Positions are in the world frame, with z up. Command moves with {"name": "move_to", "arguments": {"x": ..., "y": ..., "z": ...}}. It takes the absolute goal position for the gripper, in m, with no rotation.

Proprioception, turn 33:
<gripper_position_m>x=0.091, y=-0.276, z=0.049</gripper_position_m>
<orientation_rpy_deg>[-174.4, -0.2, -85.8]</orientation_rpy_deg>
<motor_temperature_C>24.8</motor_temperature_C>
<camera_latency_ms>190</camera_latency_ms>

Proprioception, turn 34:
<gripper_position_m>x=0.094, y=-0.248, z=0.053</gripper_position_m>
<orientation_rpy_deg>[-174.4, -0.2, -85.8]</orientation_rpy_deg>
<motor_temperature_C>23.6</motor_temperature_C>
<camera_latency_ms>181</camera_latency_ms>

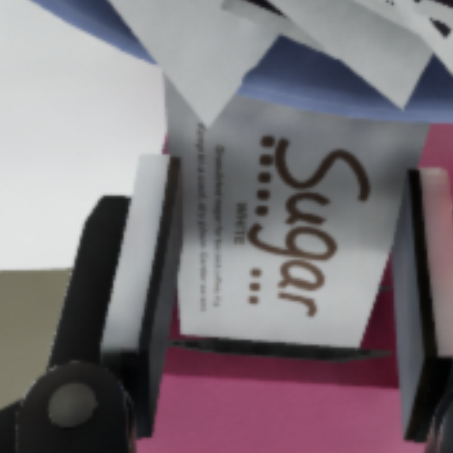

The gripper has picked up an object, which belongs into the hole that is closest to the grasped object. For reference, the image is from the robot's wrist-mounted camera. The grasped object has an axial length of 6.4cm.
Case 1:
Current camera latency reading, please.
181 ms
